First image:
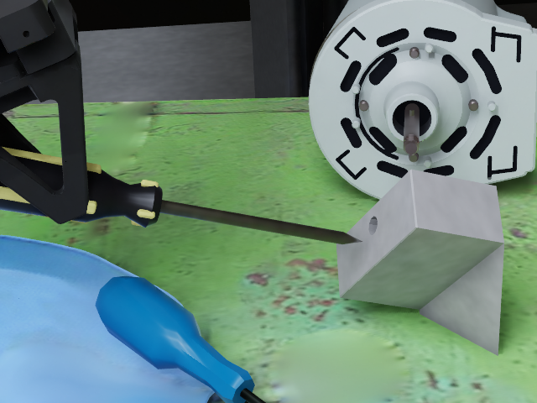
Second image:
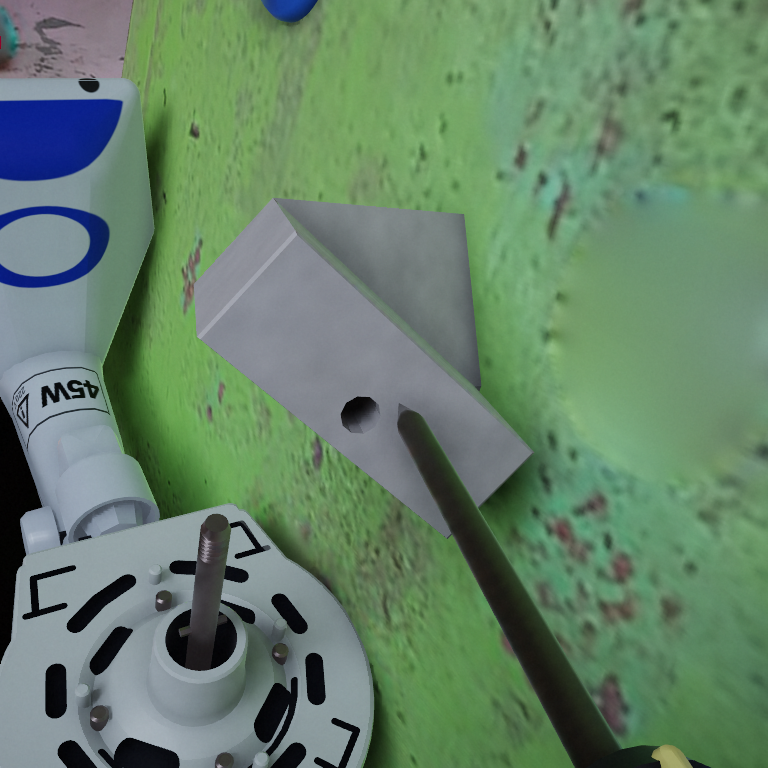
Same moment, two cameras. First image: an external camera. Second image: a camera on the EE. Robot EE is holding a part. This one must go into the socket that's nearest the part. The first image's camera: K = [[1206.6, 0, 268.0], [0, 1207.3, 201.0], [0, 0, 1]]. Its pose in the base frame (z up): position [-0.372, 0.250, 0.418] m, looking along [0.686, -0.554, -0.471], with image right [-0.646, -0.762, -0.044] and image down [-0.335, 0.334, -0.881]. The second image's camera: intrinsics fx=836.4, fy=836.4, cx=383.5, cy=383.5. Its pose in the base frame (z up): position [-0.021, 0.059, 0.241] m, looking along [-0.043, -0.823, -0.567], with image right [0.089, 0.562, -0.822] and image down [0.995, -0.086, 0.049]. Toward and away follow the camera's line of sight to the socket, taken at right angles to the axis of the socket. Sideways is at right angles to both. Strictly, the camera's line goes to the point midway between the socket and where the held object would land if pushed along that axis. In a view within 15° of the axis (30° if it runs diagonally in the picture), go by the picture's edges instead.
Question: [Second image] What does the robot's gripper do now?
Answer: Swing the part's rear end 5.4 deg closer to the camera, pivoting on its leading end. Shift the part 8.4 mm left. Then guide it straight in.

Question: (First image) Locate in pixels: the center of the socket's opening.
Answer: x=373, y=225

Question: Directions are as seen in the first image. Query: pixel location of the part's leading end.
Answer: x=363, y=241

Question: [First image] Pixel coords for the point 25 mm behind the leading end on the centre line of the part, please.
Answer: x=312, y=232

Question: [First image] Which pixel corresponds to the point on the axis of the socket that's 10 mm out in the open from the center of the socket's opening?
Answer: x=353, y=222

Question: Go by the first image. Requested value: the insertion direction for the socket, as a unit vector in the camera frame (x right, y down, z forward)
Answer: [0.92, 0.16, 0.35]

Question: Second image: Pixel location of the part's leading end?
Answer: x=398, y=402

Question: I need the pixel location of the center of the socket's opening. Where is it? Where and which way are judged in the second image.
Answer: x=360, y=415

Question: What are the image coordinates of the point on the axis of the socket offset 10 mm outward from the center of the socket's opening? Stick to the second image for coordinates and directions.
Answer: x=370, y=433

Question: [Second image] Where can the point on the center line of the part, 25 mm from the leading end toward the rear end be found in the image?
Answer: x=432, y=463

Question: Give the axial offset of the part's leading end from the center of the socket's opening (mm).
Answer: 4.7

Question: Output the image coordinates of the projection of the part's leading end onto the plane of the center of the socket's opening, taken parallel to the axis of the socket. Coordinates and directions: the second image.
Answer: x=393, y=395

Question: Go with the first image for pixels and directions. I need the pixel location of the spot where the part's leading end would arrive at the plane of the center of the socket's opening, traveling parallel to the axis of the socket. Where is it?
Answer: x=372, y=243

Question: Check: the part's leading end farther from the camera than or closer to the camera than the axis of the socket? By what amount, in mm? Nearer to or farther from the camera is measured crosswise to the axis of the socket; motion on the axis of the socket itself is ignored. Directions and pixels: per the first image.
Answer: 2.1 mm closer

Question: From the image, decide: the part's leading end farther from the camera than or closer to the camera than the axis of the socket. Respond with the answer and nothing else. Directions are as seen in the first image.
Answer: closer
